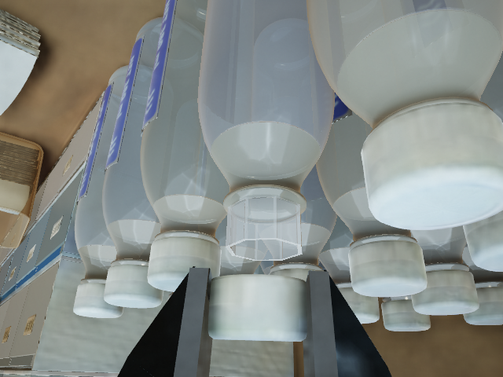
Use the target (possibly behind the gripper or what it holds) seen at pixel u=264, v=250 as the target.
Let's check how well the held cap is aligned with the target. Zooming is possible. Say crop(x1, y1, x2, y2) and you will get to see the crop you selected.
crop(180, 170, 360, 350)
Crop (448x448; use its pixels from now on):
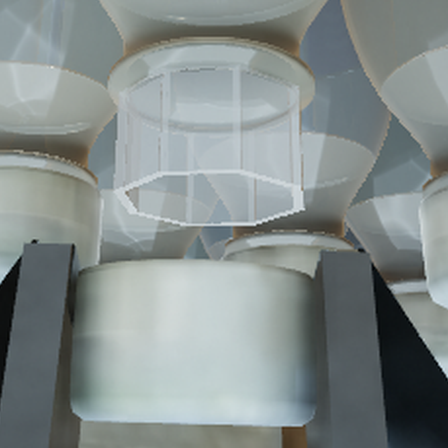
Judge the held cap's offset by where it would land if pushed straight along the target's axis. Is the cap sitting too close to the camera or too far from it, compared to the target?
Too far
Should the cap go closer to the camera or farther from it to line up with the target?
Closer
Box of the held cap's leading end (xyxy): [74, 258, 315, 294]
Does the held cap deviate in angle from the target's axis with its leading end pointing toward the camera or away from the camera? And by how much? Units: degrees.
Toward, 4.6°
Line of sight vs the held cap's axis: 81.9°
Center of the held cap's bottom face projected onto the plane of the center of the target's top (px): (196, 205)
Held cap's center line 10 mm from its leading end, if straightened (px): (193, 355)
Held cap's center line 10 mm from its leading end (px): (193, 356)
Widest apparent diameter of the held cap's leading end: 242 px
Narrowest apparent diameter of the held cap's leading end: 35 px
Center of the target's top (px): (210, 200)
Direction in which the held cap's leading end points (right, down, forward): [0.03, -0.93, 0.37]
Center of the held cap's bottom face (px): (195, 278)
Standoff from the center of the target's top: 10.2 mm
